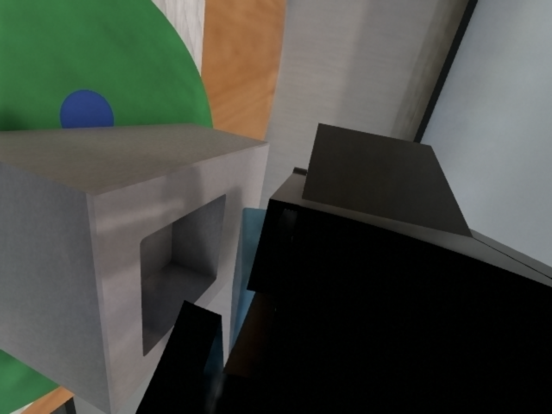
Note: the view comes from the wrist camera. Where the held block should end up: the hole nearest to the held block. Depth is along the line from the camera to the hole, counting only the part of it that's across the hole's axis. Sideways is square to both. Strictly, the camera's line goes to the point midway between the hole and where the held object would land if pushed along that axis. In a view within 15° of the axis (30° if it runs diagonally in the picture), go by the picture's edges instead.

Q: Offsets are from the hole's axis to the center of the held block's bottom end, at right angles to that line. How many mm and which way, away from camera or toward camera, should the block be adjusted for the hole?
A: 4.1 mm toward the camera.
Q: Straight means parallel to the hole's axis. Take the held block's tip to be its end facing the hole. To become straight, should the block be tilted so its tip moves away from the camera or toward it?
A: It should be tilted so its tip moves away from the camera.
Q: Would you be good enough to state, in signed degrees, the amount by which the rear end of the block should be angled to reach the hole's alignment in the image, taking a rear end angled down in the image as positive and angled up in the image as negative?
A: +18°
